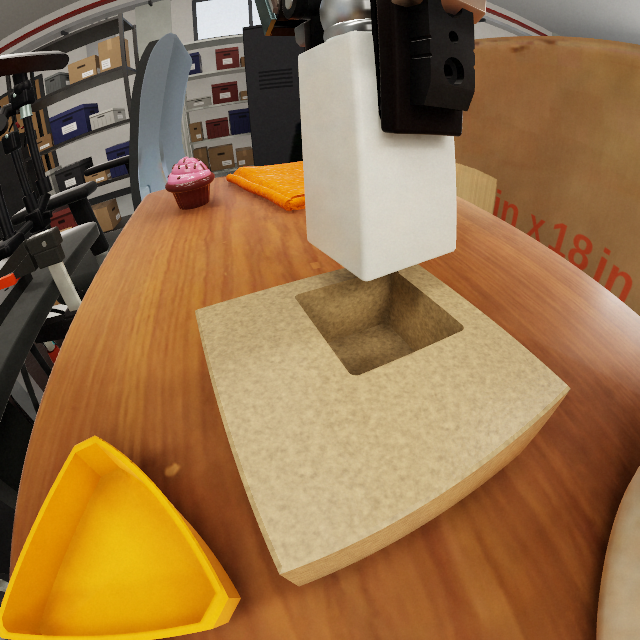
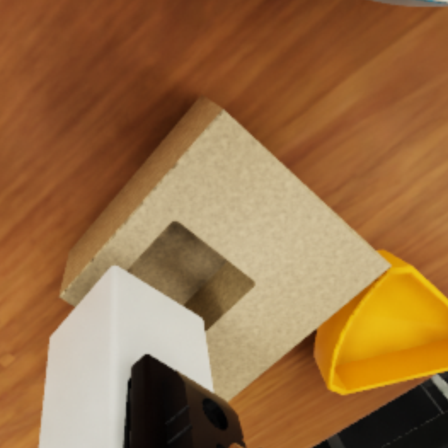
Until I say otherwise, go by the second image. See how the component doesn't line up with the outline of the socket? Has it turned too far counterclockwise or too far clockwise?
counterclockwise
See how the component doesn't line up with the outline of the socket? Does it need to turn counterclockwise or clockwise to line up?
clockwise
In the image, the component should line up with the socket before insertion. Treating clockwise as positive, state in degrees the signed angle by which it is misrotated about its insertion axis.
-2°
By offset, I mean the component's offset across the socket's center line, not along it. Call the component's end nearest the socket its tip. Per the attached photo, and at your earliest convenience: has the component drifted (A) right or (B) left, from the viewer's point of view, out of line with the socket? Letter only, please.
B
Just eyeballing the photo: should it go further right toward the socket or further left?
It should go further right.
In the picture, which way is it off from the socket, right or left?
left
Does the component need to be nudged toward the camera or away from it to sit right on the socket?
Toward it
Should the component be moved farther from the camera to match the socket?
No
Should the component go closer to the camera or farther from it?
Closer
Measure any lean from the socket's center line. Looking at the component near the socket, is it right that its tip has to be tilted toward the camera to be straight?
No
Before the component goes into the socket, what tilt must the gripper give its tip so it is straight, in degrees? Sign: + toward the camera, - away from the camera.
-4°
